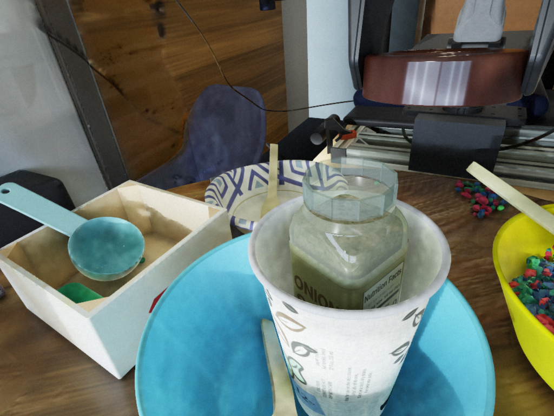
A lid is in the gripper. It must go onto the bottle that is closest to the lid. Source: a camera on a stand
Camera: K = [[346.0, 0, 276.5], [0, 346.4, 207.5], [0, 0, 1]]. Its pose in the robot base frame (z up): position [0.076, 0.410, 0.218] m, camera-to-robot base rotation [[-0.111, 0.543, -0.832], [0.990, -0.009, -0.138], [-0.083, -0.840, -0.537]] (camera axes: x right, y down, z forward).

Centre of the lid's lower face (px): (435, 94)
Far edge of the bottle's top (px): (354, 156)
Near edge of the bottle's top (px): (343, 200)
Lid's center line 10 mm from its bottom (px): (441, 59)
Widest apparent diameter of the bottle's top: 96 px
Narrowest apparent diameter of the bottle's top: 44 px
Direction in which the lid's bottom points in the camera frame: [0.04, 0.90, 0.43]
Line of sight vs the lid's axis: 82°
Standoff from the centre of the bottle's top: 36 mm
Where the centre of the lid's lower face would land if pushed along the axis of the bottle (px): (419, 194)
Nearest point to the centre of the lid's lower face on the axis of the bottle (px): (352, 86)
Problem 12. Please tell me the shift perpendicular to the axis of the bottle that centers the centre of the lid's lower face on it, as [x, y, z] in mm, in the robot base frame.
[-15.3, -24.3, 0.0]
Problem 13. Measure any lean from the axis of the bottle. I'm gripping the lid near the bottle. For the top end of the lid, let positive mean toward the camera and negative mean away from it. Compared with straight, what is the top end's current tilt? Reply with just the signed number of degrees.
-8
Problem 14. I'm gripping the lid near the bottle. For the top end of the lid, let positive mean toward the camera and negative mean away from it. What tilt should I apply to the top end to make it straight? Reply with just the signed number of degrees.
8
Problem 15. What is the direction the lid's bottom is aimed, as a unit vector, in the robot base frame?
[0.13, -0.02, -0.99]
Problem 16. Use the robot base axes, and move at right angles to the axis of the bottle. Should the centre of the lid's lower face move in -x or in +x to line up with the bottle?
-x
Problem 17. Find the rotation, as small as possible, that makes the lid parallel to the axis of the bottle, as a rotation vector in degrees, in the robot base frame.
[1, 7, 0]
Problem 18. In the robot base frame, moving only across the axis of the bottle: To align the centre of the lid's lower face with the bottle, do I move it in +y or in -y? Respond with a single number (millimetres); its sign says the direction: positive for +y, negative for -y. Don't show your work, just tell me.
-24
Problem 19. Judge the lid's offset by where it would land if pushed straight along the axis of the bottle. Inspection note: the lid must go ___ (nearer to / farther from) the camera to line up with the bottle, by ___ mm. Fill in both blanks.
Farther from, 11 mm
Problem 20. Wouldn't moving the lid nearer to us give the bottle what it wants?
No
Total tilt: 8°
